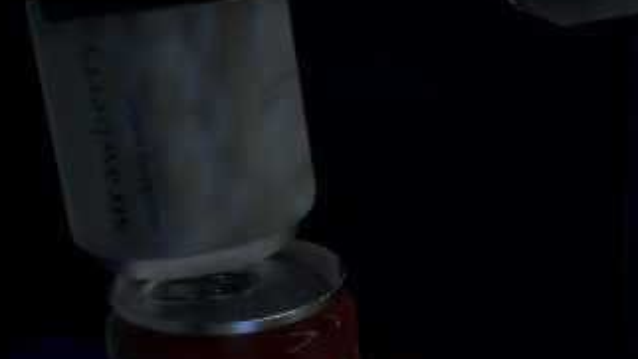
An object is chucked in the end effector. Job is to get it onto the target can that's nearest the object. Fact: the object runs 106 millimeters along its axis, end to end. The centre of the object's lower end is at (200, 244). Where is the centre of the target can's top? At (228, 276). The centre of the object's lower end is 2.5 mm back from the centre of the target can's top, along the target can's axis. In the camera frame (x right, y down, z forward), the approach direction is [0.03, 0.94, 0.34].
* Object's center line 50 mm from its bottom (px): (164, 37)
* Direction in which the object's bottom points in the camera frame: [0.12, 0.94, 0.31]
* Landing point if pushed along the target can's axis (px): (201, 254)
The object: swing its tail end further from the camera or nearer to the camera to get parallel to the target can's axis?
Nearer
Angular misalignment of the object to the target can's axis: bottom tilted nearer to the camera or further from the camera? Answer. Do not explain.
Nearer
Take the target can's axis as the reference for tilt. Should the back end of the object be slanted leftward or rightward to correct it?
It should be slanted rightward.
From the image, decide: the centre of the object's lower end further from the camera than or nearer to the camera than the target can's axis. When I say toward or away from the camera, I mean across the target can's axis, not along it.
Further
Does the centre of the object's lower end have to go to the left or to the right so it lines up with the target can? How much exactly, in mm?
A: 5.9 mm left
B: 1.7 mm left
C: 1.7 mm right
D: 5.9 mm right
D
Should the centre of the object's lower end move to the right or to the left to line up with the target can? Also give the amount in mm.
Right, 5.9 mm
